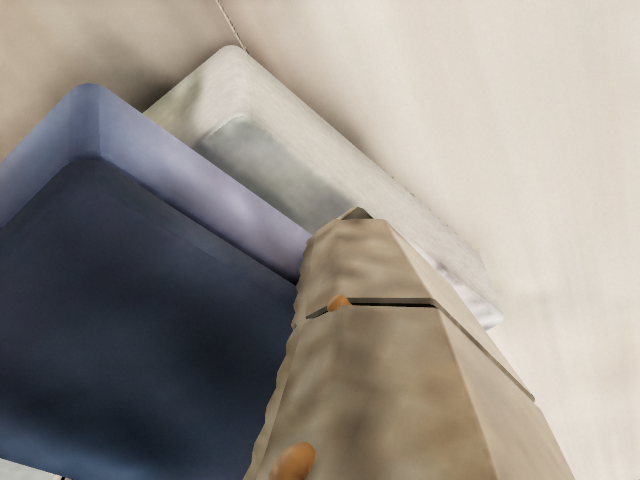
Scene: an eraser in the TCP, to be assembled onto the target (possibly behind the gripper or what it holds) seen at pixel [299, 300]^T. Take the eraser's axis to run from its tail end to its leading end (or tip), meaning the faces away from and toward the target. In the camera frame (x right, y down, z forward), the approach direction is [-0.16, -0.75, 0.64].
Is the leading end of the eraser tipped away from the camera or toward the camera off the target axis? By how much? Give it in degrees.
away, 6 degrees
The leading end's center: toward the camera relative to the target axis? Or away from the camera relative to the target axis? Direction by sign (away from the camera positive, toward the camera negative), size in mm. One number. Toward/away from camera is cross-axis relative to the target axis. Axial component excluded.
-9.1
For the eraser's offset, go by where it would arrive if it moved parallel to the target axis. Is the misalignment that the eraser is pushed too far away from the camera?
No
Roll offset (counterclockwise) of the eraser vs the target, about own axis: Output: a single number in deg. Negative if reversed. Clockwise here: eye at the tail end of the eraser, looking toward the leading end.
1
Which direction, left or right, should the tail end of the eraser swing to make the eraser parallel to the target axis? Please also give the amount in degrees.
left, 4 degrees
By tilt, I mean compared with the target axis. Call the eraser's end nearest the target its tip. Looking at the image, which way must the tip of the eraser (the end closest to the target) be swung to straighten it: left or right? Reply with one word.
right
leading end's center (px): (238,325)
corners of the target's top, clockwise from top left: (29,273), (245,106), (509,321), (331,414)
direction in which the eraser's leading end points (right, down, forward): [-0.23, -0.67, 0.71]
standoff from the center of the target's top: 10.8 mm
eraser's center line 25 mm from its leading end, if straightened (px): (248,426)
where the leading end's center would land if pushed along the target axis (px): (234,287)
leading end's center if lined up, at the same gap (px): (306,337)
